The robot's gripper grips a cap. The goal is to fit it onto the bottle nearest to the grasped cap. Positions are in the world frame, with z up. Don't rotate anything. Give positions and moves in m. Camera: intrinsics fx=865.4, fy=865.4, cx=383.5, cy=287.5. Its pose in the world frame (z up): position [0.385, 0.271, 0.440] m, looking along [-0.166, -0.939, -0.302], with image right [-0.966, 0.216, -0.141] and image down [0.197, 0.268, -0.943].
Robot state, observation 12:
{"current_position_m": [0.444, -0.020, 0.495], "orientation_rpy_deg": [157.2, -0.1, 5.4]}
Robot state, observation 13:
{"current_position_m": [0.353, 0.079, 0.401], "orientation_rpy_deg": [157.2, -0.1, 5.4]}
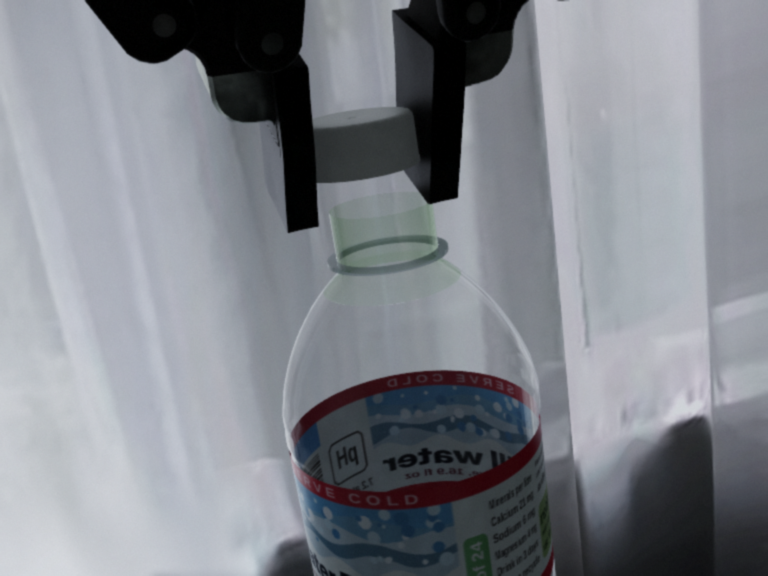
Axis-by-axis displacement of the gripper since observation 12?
[-0.091, 0.099, -0.094]
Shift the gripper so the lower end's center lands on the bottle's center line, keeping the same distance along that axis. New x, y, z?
[0.349, 0.078, 0.401]
